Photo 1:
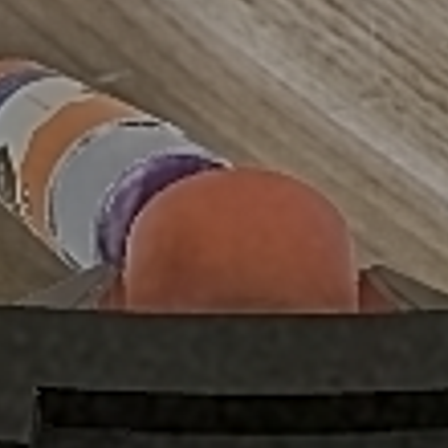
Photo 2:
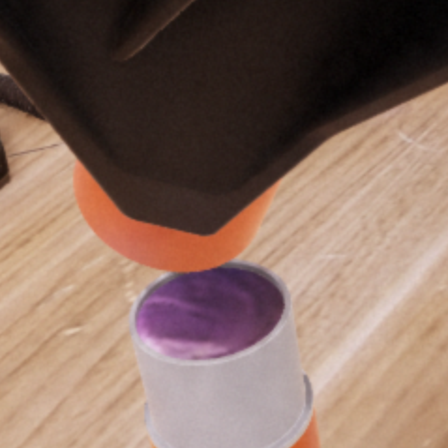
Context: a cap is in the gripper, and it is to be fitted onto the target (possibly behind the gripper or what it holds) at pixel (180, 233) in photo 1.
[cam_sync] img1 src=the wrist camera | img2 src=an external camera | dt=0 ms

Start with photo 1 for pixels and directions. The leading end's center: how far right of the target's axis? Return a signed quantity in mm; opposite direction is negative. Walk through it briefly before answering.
Leading end at (239, 255), target at (180, 233)
Gap along the axis ≈ 21.5 mm
Pushed straight on, it lands at (178, 219)
Its miss has a component of 1.3 px left
Scale that way ≈ 7.1 px/mm
Offset = 1.3 / 7.1 = 0.2 mm
Final answer: -0.2
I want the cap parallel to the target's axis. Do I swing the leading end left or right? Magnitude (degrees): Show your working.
Leading end at (239, 255)
10 mm back along its center line: (240, 305)
If it were straight, that would be at (273, 275)
The difference has a component of 28.3 px left
At about 8.2 px/mm, that's 28.3 / 8.2 = 3.5 mm
Its rear end leans asin(3.5 / 10) = 20° that way, so its leading end points right
Final answer: Left, 20°
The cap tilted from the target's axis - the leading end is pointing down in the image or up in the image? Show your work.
Leading end at (239, 255)
10 mm back along its center line: (240, 305)
If it were straight, that would be at (273, 275)
The difference has a component of 30.3 px down in the image
At about 7.95 px/mm, that's 30.3 / 7.95 = 3.8 mm
Its rear end leans asin(3.8 / 10) = 22° that way, so its leading end points up in the image
Final answer: Up
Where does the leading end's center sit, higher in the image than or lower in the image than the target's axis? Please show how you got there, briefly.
Leading end at (239, 255), target at (180, 233)
Gap along the axis ≈ 21.5 mm
Pushed straight on, it lands at (178, 219)
Its miss has a component of 14.9 px up in the image
Scale that way ≈ 6.91 px/mm
Offset = 14.9 / 6.91 = 2.2 mm
Final answer: Higher
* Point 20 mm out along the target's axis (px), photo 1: (236, 269)
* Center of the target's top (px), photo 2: (209, 307)
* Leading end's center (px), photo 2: (169, 189)
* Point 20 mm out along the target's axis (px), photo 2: (186, 195)
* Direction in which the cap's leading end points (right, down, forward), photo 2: [-0.21, 0.62, 0.76]
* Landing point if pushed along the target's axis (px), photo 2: (194, 309)
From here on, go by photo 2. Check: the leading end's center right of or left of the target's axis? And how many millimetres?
Left, 2.2 mm
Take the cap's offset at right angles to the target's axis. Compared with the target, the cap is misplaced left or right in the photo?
Left
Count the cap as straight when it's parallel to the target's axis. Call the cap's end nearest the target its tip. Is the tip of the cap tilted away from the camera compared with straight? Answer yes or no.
yes
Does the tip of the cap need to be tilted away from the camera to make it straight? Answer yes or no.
no
